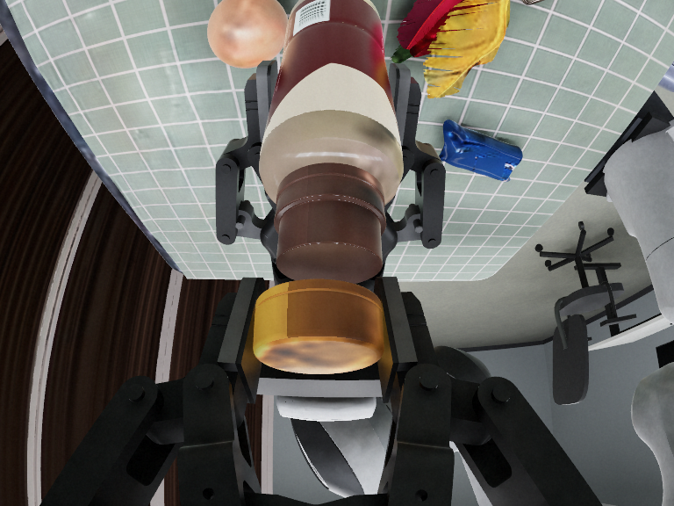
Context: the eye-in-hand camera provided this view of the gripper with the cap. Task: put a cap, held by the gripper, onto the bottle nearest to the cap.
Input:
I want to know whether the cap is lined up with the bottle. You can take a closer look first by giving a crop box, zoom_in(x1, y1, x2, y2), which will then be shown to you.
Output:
zoom_in(190, 180, 430, 420)
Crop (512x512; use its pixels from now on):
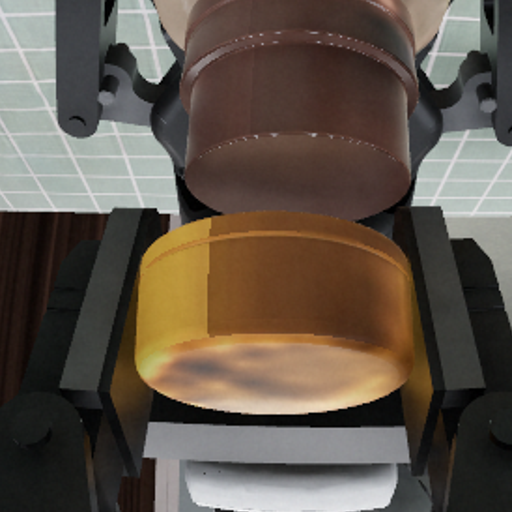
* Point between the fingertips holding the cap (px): (276, 271)
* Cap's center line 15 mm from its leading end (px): (274, 373)

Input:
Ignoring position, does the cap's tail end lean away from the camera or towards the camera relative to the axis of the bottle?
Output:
Towards

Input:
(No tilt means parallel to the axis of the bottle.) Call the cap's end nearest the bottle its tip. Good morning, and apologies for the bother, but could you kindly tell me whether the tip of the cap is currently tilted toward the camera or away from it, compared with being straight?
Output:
Away

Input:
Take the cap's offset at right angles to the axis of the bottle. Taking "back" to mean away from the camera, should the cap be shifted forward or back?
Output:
forward

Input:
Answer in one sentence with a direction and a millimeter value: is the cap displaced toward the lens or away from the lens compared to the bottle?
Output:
It is displaced 3 mm away from the lens.
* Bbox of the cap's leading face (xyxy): [141, 209, 408, 324]
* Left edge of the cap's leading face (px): (142, 275)
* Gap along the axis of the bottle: 1.3 cm
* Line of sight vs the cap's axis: 65 degrees
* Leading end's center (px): (274, 276)
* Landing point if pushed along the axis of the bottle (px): (276, 195)
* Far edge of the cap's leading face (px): (276, 324)
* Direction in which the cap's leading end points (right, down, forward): [-0.02, -0.83, 0.56]
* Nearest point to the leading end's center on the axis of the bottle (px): (296, 271)
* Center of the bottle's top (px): (297, 187)
